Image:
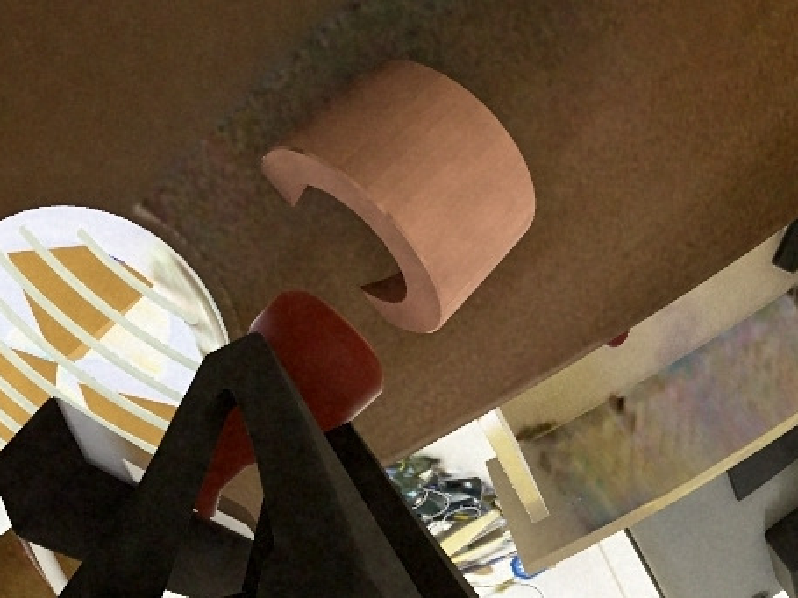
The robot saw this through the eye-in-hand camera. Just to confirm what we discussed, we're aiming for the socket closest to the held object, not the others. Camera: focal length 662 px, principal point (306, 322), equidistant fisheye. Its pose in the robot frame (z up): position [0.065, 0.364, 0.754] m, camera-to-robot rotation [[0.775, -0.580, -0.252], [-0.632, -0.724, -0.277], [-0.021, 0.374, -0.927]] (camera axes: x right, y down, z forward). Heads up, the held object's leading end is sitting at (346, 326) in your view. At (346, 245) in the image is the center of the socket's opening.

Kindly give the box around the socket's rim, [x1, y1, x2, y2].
[290, 184, 407, 303]

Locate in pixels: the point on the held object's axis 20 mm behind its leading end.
(283, 389)

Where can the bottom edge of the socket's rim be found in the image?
(402, 301)

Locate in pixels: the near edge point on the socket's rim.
(365, 221)

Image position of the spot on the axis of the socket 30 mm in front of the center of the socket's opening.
(249, 340)

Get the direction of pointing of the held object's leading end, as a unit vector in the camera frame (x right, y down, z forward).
[0.70, -0.71, 0.06]

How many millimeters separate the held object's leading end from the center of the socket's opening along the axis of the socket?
11.4 mm

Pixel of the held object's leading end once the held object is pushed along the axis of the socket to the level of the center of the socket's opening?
(380, 291)

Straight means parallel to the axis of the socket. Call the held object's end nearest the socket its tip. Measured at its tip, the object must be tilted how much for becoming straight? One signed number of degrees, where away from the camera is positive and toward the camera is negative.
+8.9°

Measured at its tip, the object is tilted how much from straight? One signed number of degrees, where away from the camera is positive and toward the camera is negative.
-8.9°

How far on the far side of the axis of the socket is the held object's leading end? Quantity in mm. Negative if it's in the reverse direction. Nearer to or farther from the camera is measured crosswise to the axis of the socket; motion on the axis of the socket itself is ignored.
6.0

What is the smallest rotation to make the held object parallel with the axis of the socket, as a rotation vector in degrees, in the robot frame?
[-1, 8, -3]

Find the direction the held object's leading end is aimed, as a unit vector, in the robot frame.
[0.94, 0.05, -0.34]

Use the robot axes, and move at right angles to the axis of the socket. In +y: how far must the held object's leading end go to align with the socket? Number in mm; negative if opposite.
13.8

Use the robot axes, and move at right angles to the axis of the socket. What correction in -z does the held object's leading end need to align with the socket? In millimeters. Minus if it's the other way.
-1.9
